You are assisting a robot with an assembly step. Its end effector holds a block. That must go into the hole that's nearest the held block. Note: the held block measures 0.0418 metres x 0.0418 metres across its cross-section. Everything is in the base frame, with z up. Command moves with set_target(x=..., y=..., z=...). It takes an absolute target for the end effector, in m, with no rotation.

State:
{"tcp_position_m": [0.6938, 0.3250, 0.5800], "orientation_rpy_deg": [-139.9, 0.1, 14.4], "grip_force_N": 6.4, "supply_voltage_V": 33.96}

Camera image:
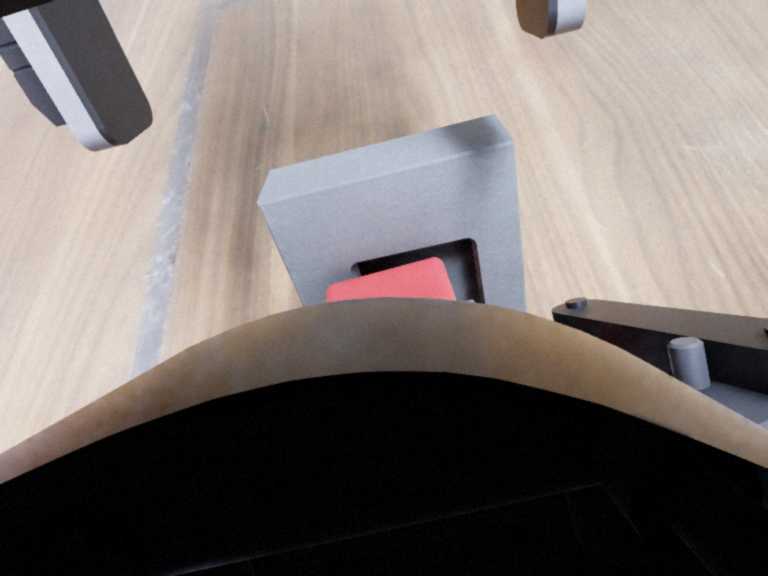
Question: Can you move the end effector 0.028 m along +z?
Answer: set_target(x=0.6938, y=0.3250, z=0.6080)
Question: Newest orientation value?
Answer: [-139.9, 0.1, 14.4]
